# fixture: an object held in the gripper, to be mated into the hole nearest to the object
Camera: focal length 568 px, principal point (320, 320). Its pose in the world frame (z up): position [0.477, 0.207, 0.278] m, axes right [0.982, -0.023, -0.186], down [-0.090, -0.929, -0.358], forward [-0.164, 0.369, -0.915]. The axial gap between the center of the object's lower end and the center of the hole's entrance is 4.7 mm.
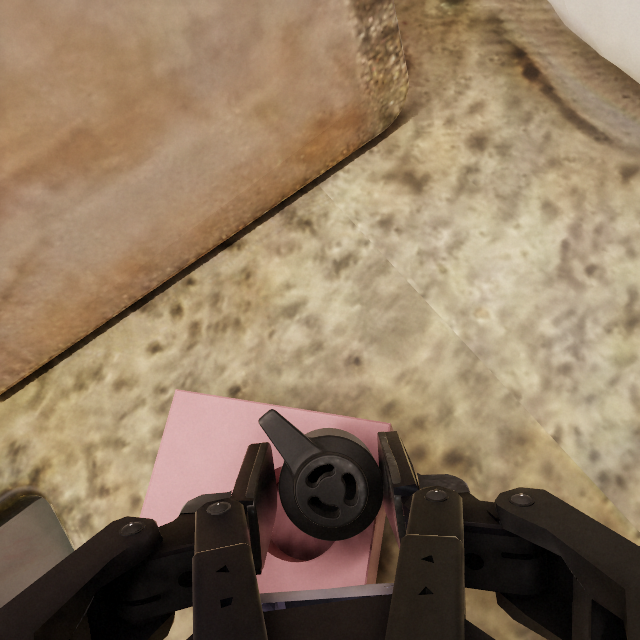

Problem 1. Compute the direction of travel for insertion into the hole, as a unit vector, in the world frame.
[0.00, 0.00, -1.00]

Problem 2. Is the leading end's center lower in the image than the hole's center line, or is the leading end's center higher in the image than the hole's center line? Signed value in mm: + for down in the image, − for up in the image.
-11.5

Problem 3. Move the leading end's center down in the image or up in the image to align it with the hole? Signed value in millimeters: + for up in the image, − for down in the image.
-11.5

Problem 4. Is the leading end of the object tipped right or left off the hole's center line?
Left

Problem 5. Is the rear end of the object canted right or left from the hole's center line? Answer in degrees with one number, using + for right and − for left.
11

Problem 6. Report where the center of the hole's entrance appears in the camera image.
(296, 511)

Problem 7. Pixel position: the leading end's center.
(329, 473)

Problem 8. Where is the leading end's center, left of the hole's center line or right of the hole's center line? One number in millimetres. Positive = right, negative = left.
12.4

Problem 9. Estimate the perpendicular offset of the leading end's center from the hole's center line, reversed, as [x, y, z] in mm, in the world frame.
[-12.7, -11.2, 0.0]

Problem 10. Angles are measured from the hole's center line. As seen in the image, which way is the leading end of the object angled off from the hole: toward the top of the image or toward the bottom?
top

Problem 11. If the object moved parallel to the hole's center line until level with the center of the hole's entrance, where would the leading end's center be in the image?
(332, 475)

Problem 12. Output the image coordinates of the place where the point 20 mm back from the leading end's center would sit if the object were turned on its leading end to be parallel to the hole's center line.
(318, 466)

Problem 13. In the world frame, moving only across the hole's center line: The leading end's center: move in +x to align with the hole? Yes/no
No

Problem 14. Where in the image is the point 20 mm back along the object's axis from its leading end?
(331, 483)

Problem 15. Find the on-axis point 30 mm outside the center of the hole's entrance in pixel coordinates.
(272, 505)

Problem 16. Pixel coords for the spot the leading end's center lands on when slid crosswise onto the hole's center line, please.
(292, 510)

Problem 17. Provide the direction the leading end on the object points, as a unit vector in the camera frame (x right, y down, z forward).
[-0.01, 0.13, 0.99]

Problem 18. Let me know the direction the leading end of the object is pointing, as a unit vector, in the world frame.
[-0.19, 0.25, -0.95]
